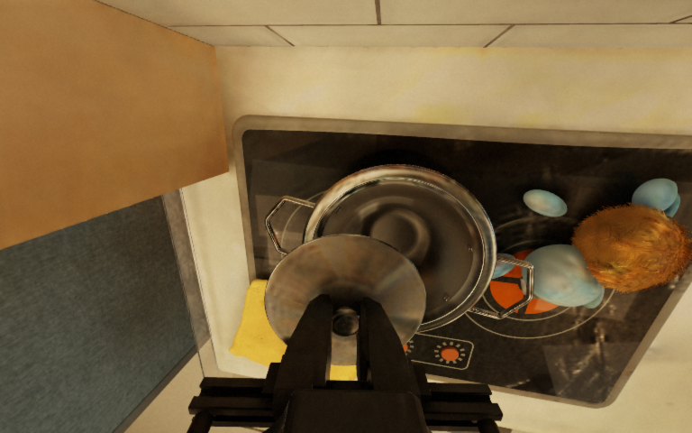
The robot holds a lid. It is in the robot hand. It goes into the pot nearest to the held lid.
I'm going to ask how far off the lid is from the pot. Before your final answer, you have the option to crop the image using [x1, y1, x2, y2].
[210, 20, 590, 400]
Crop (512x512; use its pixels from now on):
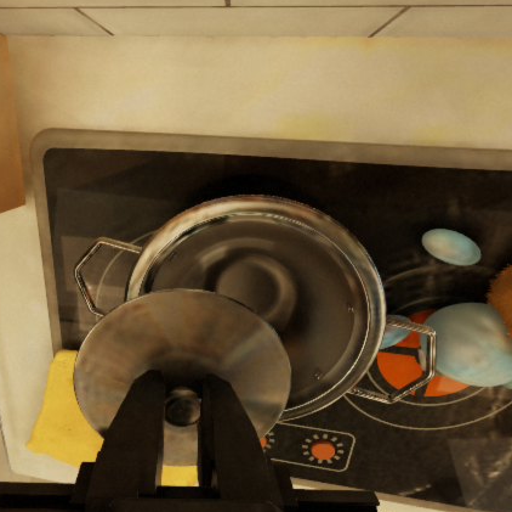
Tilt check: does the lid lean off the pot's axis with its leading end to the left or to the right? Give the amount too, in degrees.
left, 10°
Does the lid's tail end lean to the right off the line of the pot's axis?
yes
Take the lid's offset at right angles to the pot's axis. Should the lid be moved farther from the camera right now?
No
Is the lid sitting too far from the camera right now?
Yes
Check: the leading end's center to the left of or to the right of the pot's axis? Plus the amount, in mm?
left, 21.1 mm
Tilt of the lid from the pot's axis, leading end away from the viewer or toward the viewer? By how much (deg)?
away, 1°
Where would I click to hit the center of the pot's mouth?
x=245, y=324
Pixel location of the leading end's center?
x=182, y=386
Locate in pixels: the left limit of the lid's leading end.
x=73, y=379
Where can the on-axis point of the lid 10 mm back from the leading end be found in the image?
x=182, y=406
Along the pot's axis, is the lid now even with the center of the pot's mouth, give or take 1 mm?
no
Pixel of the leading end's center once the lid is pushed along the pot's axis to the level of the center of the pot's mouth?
x=189, y=357
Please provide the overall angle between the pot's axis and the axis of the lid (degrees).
10°
